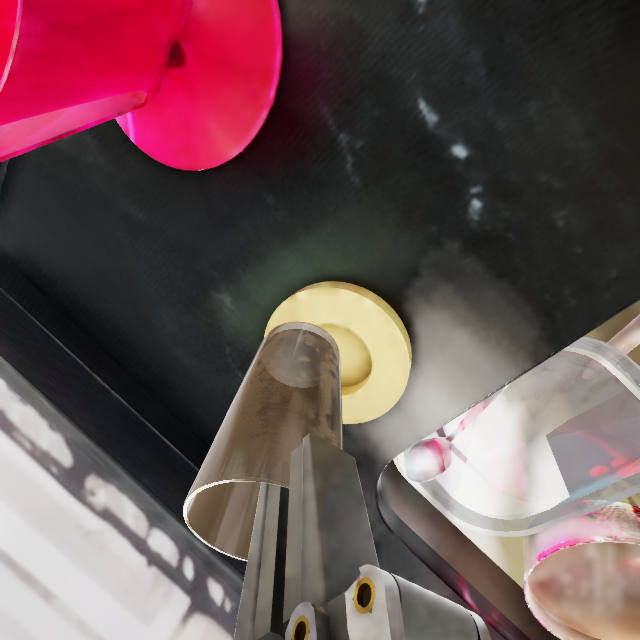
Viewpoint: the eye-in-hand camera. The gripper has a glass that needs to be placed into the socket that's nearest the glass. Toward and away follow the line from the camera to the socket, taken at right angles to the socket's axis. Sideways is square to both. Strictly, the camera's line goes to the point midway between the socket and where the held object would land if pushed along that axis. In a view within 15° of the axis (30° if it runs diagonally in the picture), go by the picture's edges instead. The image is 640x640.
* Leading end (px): x=300, y=353
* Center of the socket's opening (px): x=331, y=360
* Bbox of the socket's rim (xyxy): [294, 322, 371, 395]
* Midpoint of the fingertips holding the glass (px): x=308, y=472
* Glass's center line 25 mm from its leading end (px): x=295, y=379
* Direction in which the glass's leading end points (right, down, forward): [0.09, -0.55, 0.83]
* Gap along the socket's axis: 8.6 mm
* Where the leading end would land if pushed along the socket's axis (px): x=305, y=347
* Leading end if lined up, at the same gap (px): x=328, y=366
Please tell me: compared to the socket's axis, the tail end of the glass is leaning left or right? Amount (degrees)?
Right, 17°
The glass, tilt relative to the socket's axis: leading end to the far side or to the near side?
Near side
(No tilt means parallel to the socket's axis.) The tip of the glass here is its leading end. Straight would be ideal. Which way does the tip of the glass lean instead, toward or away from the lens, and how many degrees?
Toward the lens, 3°
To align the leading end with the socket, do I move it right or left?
Right
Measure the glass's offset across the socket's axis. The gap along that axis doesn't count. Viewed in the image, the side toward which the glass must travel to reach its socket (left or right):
Right
